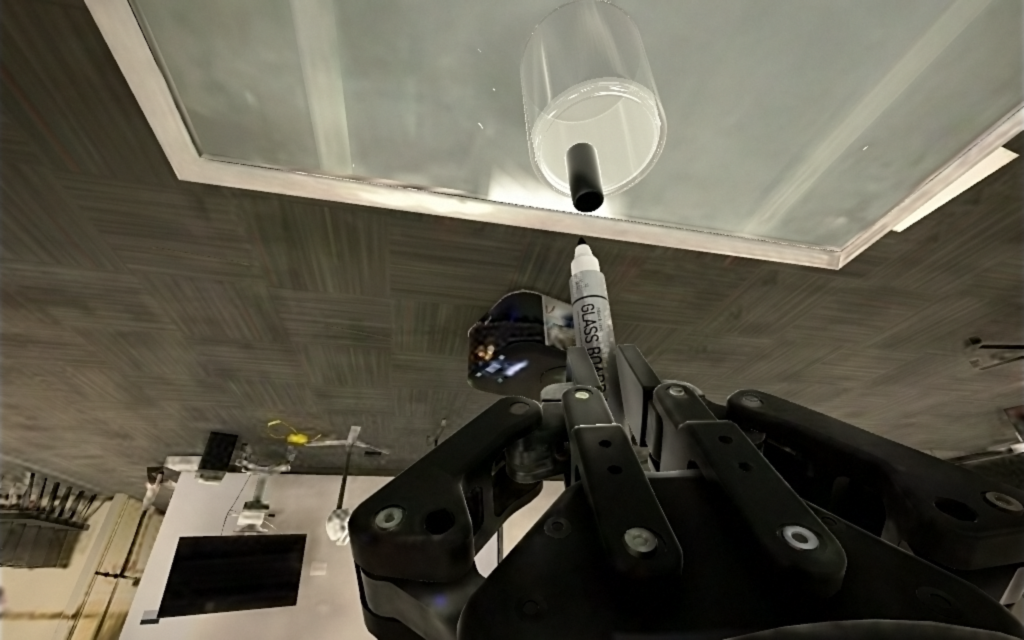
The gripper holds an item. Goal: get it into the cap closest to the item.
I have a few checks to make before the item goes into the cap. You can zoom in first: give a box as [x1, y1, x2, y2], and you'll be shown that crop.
[490, 150, 630, 290]
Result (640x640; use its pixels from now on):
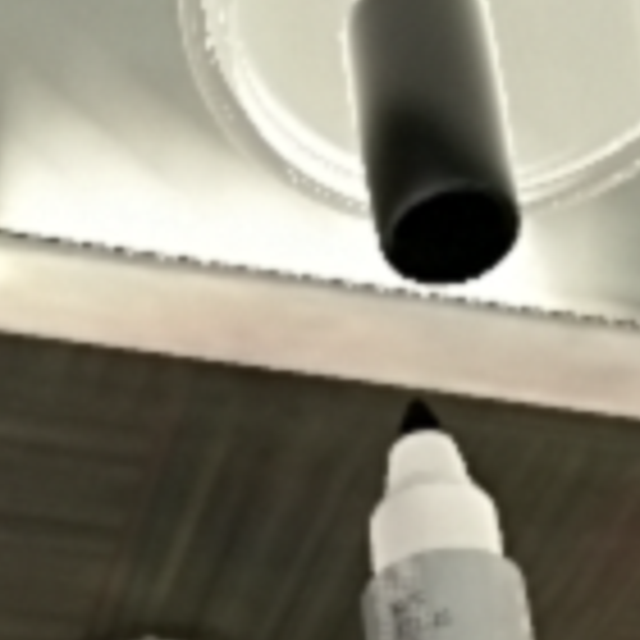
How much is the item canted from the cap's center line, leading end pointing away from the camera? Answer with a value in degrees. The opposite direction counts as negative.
-2.8
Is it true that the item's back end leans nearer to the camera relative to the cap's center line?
No
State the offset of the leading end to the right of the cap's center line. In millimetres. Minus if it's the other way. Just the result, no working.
-6.3
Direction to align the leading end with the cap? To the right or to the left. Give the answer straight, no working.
Right
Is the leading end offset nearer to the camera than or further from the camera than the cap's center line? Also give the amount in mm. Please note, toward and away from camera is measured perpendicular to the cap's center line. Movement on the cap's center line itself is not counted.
Nearer, 7.0 mm
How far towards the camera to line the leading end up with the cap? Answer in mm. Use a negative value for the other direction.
-7.0
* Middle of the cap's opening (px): (450, 236)
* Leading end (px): (416, 402)
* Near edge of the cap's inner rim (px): (443, 191)
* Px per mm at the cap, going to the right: 9.0
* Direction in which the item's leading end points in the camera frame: [-0.03, -0.87, 0.49]
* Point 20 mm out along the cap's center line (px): (472, 365)
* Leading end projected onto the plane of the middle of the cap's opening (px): (386, 202)
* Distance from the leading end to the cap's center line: 9.5 mm
